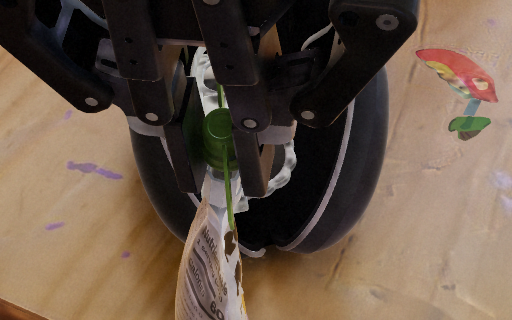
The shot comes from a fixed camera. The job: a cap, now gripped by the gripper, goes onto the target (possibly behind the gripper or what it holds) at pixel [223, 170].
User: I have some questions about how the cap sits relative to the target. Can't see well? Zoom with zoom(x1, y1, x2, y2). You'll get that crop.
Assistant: zoom(160, 50, 320, 210)
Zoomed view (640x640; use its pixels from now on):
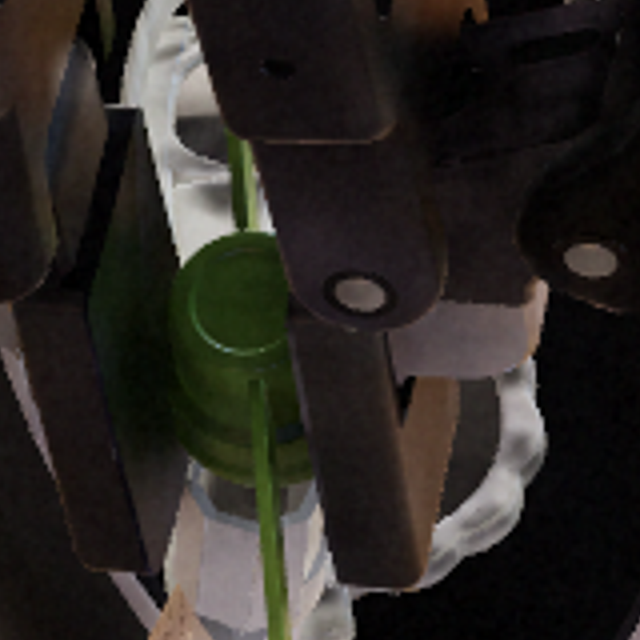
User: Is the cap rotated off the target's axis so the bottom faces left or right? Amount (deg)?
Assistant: right, 8 degrees
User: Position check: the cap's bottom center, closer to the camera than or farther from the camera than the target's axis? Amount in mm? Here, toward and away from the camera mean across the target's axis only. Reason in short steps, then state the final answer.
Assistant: Bottom at [272, 389], target at [254, 480]
Gap along the axis ≈ 10.8 mm
Pushed straight on, it lands at [262, 478]
Its miss has a component of 3.2 px farther from the camera
Scale that way ≈ 8.36 px/mm
Offset = 3.2 / 8.36 = 0.4 mm
Answer: farther, 0.4 mm
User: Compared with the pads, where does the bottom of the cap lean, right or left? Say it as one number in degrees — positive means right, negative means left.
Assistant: -5
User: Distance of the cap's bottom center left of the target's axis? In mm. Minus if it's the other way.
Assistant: -0.7
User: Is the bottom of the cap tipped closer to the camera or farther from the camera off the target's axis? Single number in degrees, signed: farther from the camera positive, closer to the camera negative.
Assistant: 25
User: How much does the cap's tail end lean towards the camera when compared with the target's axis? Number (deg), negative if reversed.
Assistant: 25
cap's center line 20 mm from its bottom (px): [249, 301]
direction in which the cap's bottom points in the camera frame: [0.07, 0.35, 0.93]
